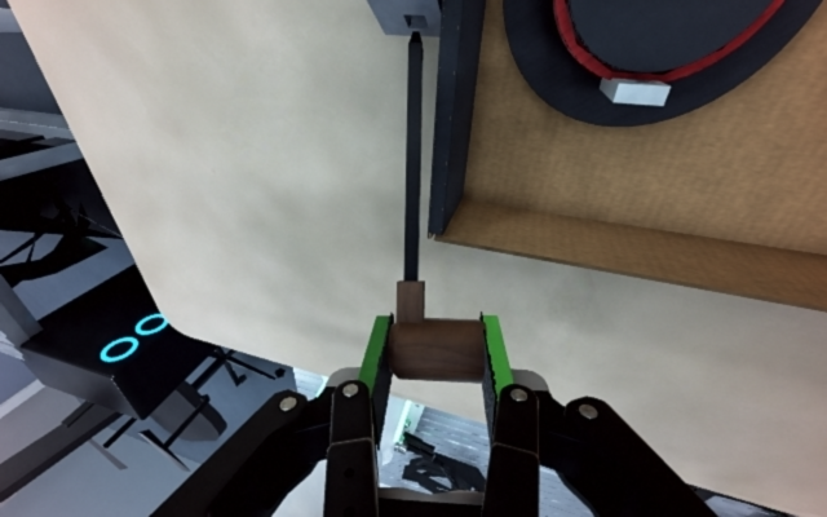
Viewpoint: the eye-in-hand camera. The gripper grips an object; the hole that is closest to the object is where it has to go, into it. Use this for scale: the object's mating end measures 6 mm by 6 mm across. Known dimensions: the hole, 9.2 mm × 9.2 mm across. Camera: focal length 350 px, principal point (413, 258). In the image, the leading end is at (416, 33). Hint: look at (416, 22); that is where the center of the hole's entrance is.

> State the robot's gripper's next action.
Swing the object's tail end 8° to the left and 6° further from the camera, pivoting on its leading end. Roll it 8° anticlockwise, as seen from its tail end. Shift the object 2.5 mm nearer to the camera. Then slide it straight in.
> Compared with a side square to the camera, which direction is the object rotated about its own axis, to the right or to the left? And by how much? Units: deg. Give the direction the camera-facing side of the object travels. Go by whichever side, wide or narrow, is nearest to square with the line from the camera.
Can't tell exactly from this view: probably between 31° left and 5° right. I'd look again from closer, or from another side.
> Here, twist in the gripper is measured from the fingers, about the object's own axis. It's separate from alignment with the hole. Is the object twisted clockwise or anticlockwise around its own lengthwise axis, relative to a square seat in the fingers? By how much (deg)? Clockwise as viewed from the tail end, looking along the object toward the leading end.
Hard to tell from this view: somewhere between 10° clockwise and 26° anticlockwise. A closer look or another angle would help.
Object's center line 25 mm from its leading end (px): (415, 91)
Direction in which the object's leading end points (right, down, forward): [0.02, -1.00, 0.01]
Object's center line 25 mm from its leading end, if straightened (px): (406, 92)
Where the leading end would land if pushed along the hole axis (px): (417, 25)
